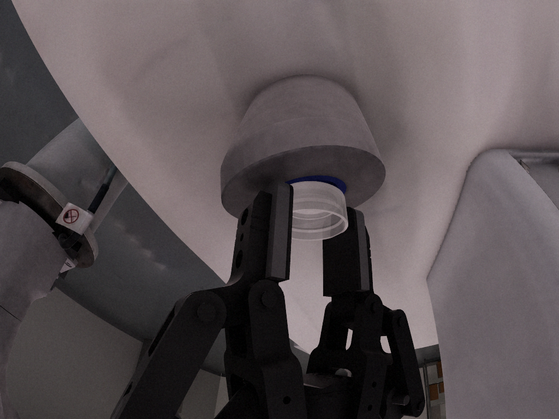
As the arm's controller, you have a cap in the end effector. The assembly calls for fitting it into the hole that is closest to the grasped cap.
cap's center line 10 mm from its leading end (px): (309, 220)
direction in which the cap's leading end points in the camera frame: [0.04, -0.89, 0.46]
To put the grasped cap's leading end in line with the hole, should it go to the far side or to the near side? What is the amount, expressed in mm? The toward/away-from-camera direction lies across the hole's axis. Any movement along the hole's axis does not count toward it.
7 mm to the far side
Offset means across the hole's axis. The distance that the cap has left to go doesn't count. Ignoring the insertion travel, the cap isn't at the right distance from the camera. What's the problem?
It's too close to the camera.
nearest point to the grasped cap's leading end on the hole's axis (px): (307, 206)
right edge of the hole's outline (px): (339, 190)
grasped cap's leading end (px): (309, 200)
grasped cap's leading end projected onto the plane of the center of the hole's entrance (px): (307, 189)
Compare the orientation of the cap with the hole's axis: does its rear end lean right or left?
left
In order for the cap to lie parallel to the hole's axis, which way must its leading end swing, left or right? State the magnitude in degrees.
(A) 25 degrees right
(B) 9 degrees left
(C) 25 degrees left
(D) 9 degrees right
B
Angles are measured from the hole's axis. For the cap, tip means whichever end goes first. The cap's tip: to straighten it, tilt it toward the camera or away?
Toward, by 6°.
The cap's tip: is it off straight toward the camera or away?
Away, by 6°.
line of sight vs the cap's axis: 60 degrees
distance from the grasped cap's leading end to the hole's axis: 7 mm
